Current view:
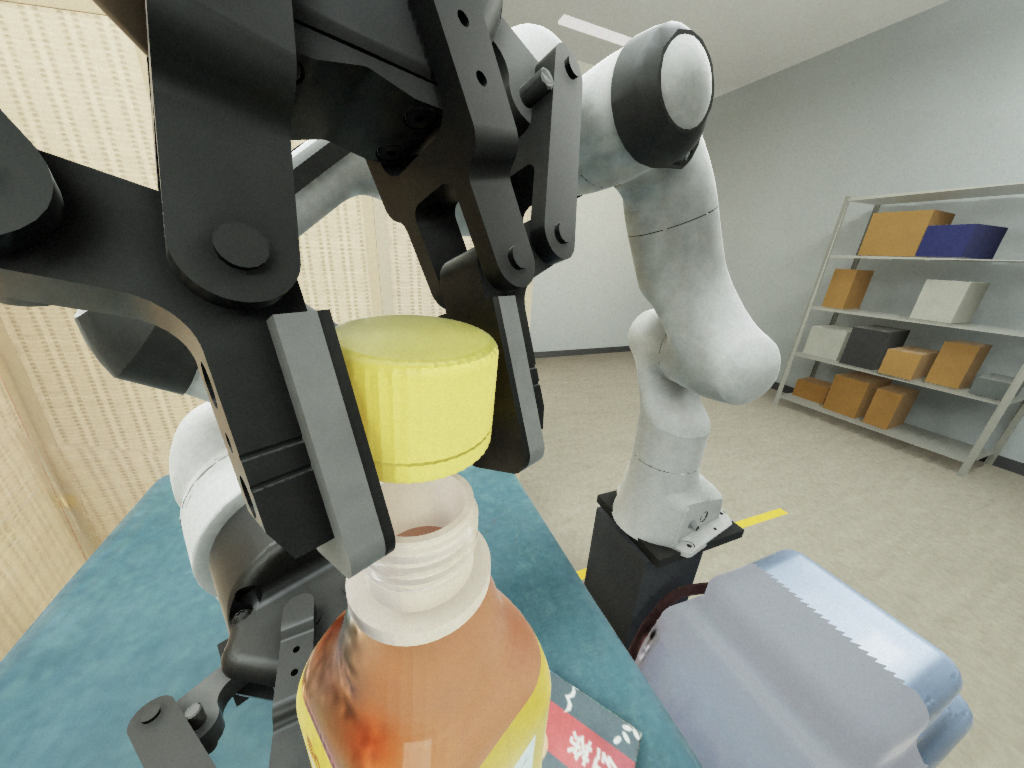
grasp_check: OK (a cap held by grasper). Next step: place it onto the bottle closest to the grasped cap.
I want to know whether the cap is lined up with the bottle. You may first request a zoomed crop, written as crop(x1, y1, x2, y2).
crop(250, 270, 560, 580)
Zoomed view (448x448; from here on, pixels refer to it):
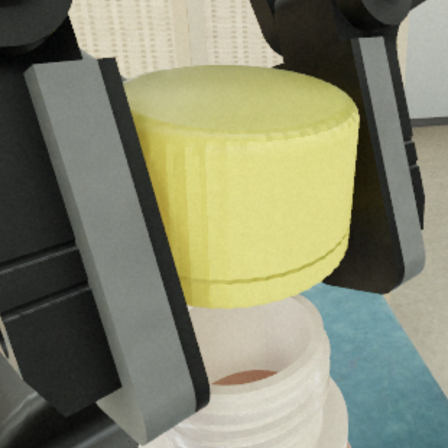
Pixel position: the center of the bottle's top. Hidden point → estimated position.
(242, 331)
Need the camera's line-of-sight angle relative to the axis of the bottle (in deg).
51.2
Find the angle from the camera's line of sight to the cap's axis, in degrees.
56.6
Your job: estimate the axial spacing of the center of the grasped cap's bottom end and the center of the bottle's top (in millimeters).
16
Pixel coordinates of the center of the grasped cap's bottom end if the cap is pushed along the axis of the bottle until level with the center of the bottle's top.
(244, 331)
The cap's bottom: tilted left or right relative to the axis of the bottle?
Left
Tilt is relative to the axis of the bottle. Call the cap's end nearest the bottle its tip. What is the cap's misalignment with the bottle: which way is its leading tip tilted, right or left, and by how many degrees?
Left, 2.6 degrees
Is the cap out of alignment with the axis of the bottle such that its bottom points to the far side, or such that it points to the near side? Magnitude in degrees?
4.5 degrees to the far side
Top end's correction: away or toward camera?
away
